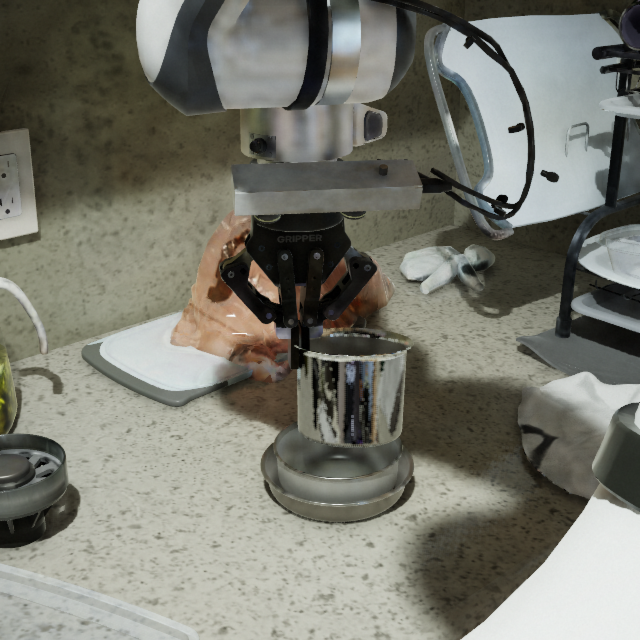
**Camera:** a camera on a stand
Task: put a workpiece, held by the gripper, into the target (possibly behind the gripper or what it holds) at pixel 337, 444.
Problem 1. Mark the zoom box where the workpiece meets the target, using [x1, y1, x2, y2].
[170, 300, 450, 580]
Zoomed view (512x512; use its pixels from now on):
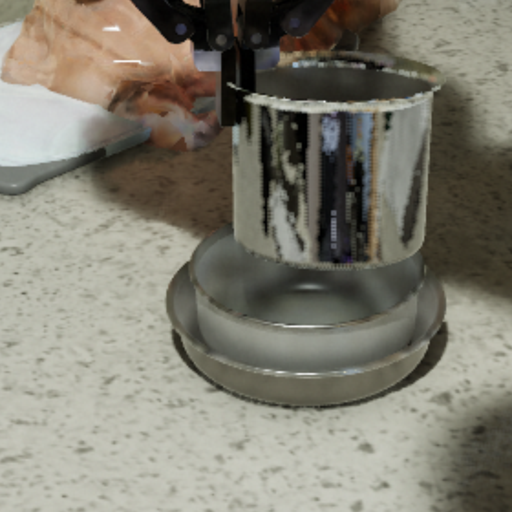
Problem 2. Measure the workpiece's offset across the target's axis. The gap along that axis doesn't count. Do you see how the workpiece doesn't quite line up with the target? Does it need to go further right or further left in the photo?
It needs to go further left.
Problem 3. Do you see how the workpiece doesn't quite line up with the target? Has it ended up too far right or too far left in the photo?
It's ended up too far right.
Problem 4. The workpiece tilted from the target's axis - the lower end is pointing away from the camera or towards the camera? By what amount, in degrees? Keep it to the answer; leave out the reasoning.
11° towards
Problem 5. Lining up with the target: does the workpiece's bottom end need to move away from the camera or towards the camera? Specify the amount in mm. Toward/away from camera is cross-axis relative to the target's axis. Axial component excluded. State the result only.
4.9 mm towards
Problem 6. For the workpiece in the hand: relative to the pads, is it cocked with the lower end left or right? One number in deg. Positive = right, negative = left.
-2
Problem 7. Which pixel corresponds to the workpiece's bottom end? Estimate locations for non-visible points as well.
[328, 241]
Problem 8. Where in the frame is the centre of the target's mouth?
[307, 264]
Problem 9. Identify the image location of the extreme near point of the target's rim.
[305, 324]
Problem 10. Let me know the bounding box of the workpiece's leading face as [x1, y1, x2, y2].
[235, 212, 421, 272]
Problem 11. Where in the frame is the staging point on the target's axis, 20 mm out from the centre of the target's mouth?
[307, 226]
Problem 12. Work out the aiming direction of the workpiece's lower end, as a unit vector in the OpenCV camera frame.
[-0.02, 0.98, 0.21]
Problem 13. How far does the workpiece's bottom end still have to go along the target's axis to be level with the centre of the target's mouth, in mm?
9.8 mm
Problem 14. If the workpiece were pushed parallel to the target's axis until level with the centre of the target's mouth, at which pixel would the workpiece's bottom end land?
[328, 259]
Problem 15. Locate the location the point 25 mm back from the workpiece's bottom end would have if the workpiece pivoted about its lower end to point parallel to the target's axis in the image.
[329, 193]
